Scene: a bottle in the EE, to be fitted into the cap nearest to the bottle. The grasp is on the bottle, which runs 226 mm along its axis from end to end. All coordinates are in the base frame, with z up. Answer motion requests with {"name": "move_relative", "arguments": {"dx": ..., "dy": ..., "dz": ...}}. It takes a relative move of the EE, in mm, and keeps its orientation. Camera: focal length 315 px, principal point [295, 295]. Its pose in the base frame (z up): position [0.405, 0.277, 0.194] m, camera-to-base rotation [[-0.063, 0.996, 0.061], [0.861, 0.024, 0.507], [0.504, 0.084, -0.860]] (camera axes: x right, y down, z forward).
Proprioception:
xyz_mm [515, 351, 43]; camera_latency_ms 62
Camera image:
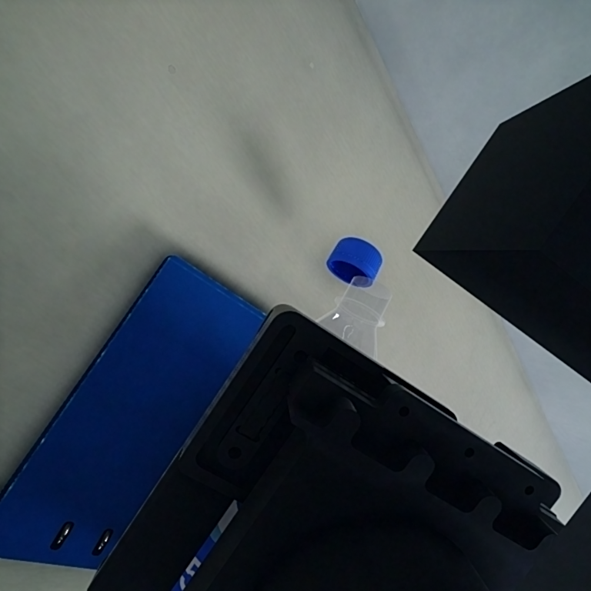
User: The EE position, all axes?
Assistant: [515, 351, 43]

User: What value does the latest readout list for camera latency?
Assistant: 62 ms
